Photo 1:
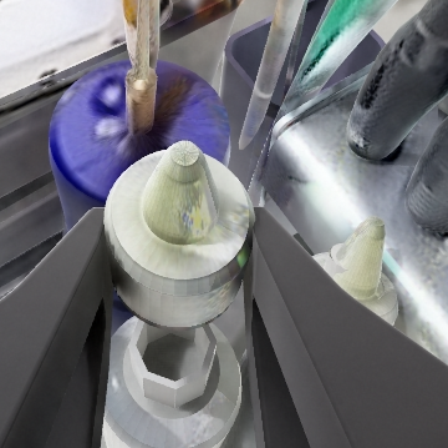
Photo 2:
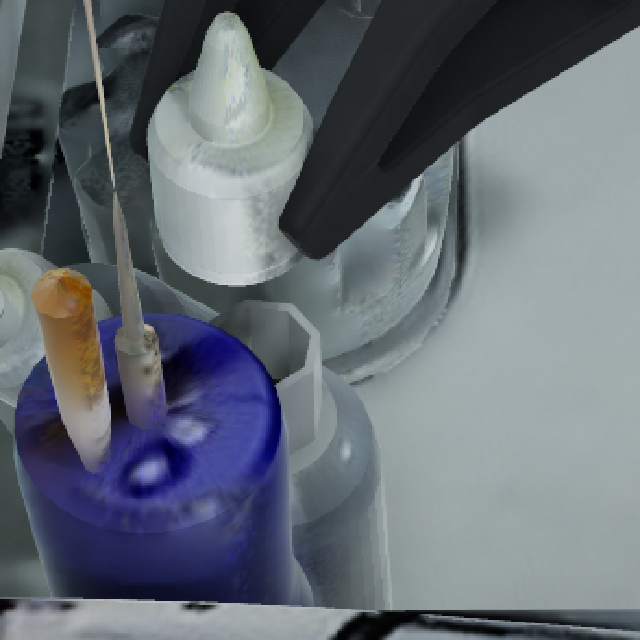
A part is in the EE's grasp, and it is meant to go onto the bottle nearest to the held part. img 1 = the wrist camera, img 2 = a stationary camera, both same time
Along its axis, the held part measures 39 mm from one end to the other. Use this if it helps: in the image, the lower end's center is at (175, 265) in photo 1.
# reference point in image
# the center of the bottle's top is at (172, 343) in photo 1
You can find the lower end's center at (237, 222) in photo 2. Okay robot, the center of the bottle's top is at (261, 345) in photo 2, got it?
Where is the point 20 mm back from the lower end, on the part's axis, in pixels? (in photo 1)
(176, 215)

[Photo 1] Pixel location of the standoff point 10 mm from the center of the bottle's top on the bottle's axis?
(173, 328)

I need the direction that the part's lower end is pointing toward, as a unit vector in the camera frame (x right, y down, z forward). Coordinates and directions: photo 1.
[0.02, 0.50, 0.86]

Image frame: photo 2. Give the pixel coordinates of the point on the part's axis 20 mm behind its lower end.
(233, 126)

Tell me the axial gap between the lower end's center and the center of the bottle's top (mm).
33 mm

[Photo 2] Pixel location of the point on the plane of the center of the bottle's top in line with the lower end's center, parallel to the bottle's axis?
(246, 362)

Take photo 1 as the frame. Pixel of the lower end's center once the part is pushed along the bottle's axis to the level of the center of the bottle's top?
(173, 325)

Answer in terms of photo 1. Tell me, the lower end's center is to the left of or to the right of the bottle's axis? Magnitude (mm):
0 mm

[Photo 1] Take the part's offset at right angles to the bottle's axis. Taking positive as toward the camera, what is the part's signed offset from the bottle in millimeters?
-4 mm

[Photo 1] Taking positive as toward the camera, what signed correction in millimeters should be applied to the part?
+4 mm
